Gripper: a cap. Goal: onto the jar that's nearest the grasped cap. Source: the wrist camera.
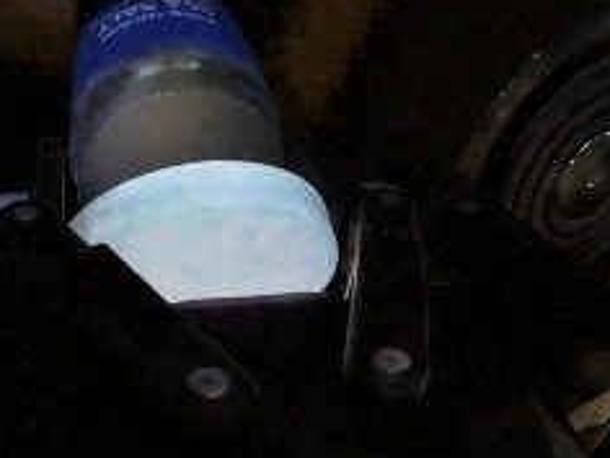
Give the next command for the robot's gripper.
Tilt the cap's back end 13 degrees toward the camera, pivoting on its leading end. Move the cap 0.6 mm right. Then push it straight on.

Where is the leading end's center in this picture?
[194, 251]

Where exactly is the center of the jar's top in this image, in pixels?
[183, 184]

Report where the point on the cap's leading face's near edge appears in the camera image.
[176, 164]

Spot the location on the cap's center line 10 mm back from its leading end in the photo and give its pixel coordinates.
[200, 287]

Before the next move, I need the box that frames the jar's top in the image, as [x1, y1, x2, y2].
[77, 91, 286, 261]

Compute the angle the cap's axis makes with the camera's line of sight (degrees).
57 degrees

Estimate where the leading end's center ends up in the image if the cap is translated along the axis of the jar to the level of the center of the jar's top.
[181, 185]

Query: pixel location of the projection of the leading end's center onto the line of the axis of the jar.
[196, 251]
